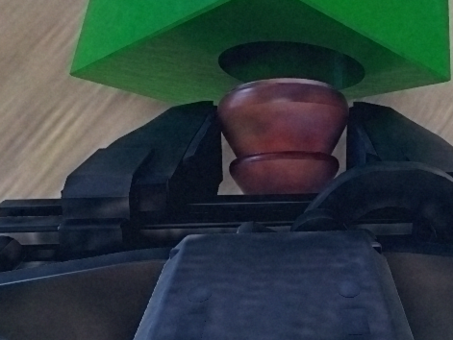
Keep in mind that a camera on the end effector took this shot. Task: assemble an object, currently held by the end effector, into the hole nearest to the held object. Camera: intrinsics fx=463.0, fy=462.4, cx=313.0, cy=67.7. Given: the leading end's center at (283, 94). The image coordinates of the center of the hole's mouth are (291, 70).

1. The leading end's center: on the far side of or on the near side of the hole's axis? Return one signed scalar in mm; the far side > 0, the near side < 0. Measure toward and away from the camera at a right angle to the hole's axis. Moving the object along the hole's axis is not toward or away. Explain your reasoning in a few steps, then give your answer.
Leading end at (283, 94), hole at (291, 70)
Gap along the axis ≈ 4.4 mm
Pushed straight in, it lands at (284, 79)
Its miss has a component of 9.3 px to the far side
Scale that way ≈ 1.23 px/mm
Offset = 9.3 / 1.23 = 7.6 mm
Final answer: 7.6
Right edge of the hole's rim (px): (364, 77)
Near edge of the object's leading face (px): (284, 77)
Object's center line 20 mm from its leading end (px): (284, 170)
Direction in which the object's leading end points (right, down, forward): [-0.04, -0.94, 0.33]
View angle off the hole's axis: 70°
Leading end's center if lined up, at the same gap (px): (290, 86)
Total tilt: 7°
